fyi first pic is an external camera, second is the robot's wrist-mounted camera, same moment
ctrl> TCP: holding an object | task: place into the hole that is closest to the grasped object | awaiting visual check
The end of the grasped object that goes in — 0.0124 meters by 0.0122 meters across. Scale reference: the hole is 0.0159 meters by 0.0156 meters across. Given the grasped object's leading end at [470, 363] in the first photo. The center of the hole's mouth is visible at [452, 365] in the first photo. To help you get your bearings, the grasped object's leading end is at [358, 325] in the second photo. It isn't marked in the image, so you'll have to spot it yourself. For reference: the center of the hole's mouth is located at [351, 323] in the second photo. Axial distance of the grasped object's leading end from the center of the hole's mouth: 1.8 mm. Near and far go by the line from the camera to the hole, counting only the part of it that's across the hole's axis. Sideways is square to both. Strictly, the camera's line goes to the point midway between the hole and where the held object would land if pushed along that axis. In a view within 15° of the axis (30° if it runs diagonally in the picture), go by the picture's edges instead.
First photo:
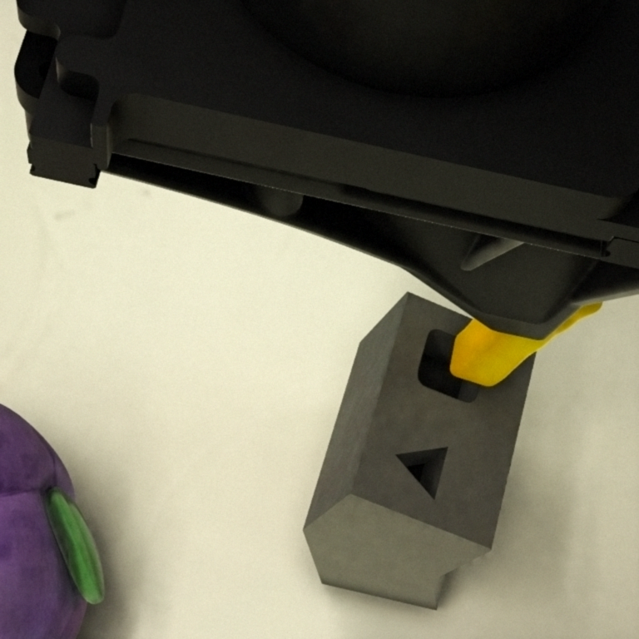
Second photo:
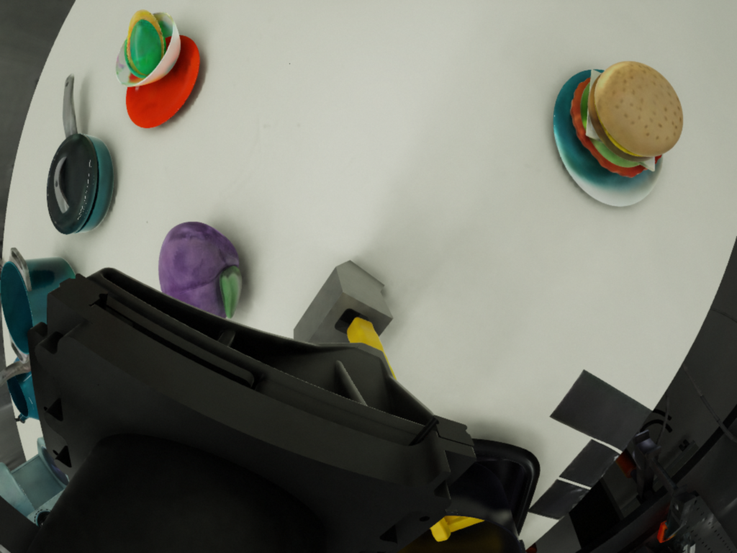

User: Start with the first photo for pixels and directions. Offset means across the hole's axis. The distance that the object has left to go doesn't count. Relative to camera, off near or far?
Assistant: Far
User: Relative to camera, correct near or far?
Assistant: Near
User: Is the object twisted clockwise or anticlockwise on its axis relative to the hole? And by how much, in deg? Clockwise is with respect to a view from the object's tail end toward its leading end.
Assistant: 5° anticlockwise
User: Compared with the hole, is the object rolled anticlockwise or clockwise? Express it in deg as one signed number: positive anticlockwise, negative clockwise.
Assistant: 5
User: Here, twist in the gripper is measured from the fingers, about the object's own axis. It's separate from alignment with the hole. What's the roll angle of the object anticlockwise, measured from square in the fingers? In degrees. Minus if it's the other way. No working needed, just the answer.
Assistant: -2
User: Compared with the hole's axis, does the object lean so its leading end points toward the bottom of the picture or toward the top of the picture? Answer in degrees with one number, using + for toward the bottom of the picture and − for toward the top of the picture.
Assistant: -1
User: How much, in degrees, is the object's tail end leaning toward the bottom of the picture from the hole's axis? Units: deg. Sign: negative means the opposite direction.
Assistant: 1
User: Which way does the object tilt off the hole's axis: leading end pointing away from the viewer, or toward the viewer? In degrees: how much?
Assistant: 1° toward
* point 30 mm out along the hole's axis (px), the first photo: [507, 319]
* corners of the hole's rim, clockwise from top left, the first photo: [430, 325], [489, 350], [475, 407], [414, 382]
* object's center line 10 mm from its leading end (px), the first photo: [489, 348]
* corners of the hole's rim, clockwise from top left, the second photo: [347, 306], [370, 318], [355, 338], [332, 327]
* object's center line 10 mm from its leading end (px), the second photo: [362, 335]
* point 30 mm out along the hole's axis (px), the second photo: [360, 355]
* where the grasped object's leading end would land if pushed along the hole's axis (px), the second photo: [358, 323]
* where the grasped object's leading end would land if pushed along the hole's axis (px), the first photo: [467, 365]
